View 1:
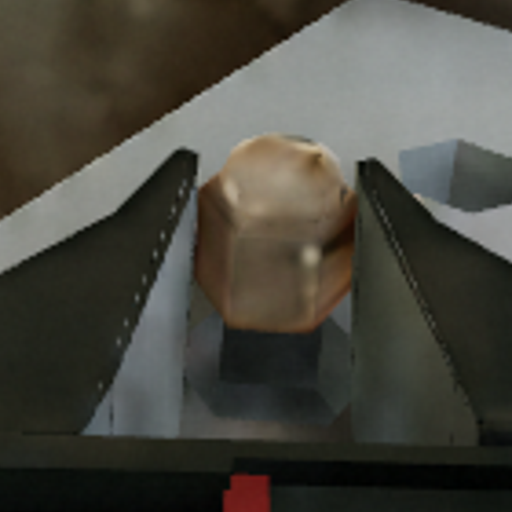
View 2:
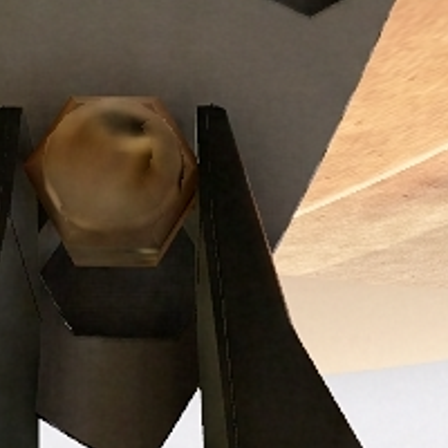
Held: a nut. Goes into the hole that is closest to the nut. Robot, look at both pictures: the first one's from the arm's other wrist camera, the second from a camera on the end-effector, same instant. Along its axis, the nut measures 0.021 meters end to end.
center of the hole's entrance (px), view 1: [273, 360]
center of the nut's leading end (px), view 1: [271, 290]
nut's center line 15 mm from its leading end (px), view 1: [281, 190]
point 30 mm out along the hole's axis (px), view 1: [293, 142]
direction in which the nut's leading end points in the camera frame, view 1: [-0.10, 0.86, 0.49]
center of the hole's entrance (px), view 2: [124, 255]
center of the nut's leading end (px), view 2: [117, 202]
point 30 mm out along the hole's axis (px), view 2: [115, 173]
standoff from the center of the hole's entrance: 6.5 mm
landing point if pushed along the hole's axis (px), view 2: [119, 217]
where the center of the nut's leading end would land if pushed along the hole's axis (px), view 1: [267, 333]
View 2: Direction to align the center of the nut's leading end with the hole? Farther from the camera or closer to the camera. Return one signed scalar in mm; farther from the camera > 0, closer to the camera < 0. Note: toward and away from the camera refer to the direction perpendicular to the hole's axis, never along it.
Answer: -5.3
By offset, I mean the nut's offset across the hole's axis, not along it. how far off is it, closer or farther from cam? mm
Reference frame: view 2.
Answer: farther, 5.3 mm
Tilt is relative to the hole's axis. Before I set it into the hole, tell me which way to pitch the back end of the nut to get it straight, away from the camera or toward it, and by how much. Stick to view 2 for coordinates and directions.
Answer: Away from the camera by 5°
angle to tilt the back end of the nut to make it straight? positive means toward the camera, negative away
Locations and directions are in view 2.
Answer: -5°
